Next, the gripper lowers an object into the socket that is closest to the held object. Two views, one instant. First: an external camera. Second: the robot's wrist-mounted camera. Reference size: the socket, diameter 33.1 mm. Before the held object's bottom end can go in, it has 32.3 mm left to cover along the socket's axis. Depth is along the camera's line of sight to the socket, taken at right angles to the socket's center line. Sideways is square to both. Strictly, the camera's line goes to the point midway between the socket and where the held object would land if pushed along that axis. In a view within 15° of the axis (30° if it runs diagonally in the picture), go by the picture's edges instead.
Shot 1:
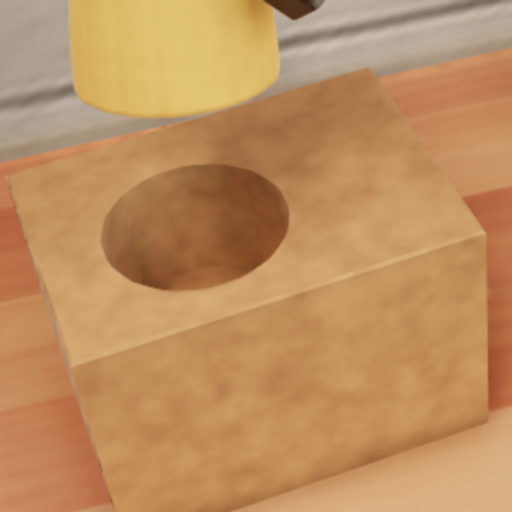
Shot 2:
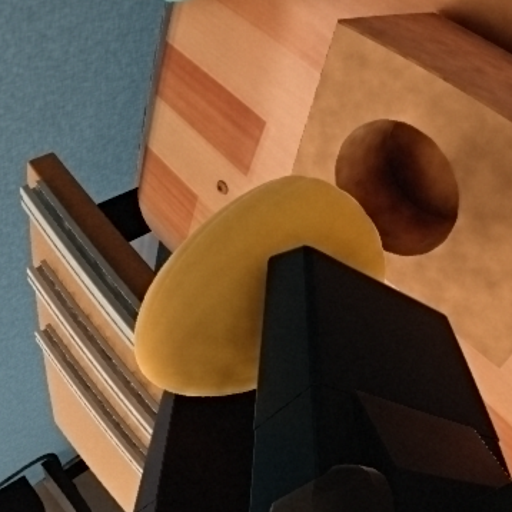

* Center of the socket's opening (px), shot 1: (194, 224)
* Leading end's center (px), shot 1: (177, 78)
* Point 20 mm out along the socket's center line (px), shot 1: (176, 133)
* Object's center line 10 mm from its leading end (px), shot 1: (170, 17)
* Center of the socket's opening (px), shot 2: (393, 189)
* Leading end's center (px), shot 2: (306, 259)
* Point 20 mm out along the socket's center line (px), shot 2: (342, 220)
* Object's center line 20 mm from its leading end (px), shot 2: (246, 299)
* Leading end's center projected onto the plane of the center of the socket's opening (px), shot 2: (393, 202)
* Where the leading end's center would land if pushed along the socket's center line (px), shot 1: (207, 232)
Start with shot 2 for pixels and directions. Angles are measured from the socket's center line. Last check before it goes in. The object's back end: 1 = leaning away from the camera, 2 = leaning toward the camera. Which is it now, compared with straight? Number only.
2
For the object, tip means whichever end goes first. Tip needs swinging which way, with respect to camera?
Toward the camera.
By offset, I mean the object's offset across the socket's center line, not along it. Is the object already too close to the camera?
No
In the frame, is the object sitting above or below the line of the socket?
Below
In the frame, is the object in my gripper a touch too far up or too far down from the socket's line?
down
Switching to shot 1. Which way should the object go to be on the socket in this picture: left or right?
left
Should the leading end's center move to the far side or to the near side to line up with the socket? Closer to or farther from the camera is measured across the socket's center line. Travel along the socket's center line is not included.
Far side
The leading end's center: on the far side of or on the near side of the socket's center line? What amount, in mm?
2.6 mm to the near side
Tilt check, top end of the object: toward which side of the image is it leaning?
Right
